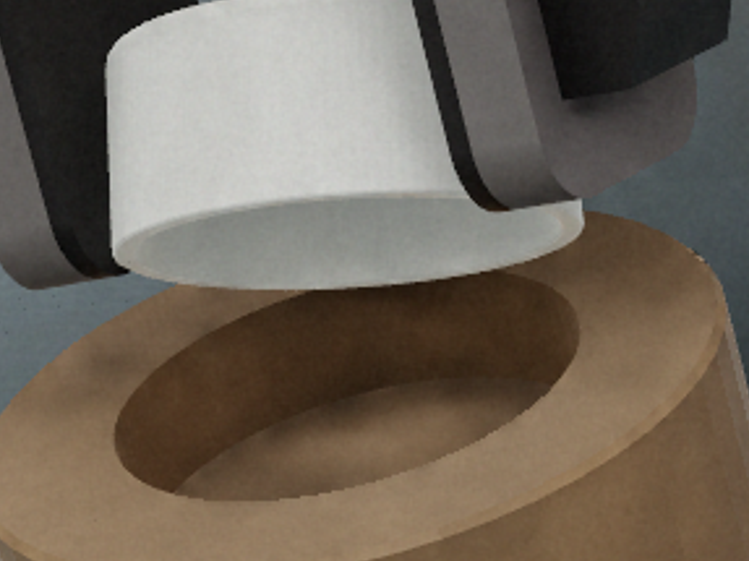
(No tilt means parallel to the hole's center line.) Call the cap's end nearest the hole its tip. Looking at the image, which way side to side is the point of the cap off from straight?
Left

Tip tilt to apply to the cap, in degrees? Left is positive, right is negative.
-12°

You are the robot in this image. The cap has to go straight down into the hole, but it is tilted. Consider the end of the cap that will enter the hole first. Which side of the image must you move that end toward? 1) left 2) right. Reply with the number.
2

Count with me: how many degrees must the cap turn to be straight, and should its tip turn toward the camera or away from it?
35 degrees, away from the camera.

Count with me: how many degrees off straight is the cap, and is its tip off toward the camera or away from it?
35 degrees, toward the camera.

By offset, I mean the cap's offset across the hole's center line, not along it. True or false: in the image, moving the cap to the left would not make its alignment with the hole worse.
True

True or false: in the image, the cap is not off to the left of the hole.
True

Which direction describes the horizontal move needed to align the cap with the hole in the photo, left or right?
Left

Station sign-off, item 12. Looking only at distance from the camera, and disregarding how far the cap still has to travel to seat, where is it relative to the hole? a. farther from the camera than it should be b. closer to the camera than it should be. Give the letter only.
b

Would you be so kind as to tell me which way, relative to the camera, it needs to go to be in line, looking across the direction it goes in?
Away from the camera
